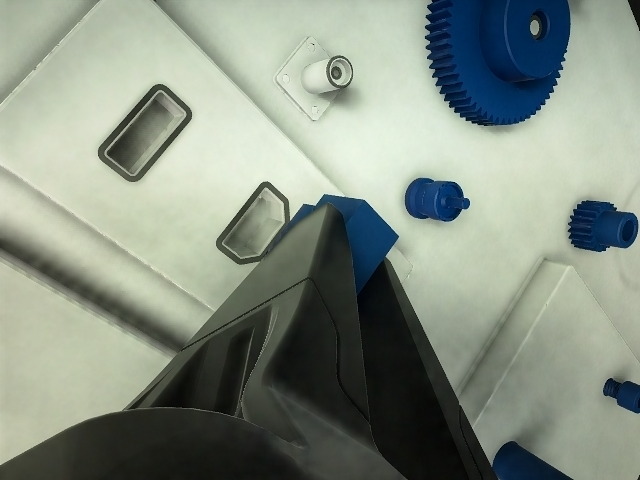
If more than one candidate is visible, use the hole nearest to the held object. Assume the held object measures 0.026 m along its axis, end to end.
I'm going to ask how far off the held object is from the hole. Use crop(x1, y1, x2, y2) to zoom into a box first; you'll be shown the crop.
crop(180, 140, 360, 320)
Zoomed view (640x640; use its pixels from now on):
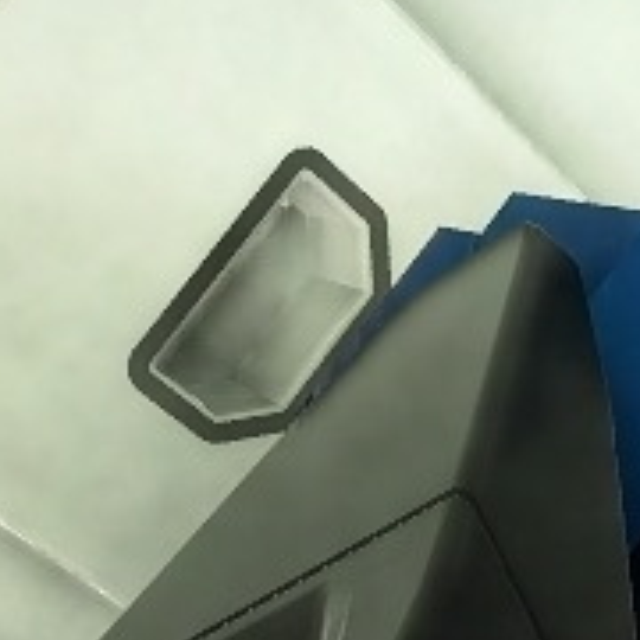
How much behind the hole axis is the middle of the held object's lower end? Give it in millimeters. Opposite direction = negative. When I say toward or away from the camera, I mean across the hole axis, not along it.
2.4
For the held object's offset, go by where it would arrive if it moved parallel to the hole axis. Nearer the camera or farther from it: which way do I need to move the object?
Nearer the camera.
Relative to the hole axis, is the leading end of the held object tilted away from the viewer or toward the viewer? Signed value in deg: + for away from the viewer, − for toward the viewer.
1
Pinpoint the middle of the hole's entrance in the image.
(278, 309)
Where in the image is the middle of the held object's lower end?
(407, 354)
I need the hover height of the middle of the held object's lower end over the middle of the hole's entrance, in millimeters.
17.7
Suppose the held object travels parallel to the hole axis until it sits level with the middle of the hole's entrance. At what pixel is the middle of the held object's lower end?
(306, 317)
